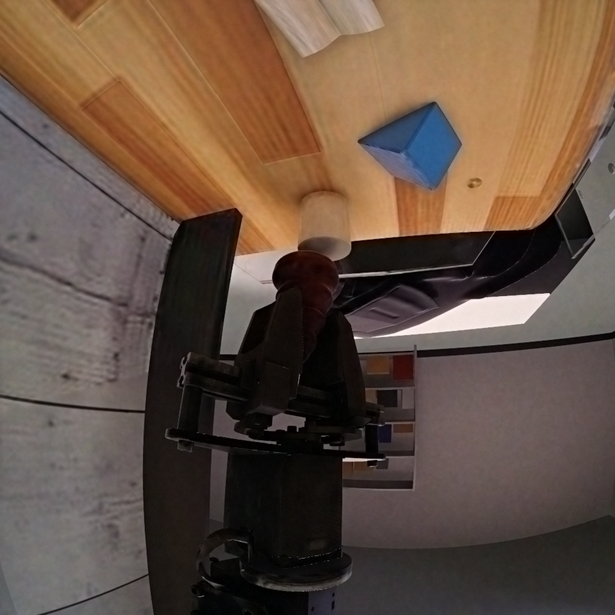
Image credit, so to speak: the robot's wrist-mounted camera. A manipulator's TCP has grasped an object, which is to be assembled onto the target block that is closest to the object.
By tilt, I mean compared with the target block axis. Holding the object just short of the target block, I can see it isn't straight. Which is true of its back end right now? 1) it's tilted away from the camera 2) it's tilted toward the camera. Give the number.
2
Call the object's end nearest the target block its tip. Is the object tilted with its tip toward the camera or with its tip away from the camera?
It's tilted 14° with its tip away from the camera.
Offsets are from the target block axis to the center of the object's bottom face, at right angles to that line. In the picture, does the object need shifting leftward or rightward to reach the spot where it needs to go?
It needs shifting rightward.
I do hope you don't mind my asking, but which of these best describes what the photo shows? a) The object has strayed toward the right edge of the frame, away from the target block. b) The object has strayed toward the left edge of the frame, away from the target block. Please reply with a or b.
b
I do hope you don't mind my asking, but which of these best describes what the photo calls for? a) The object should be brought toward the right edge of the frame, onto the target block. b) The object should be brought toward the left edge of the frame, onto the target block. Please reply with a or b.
a
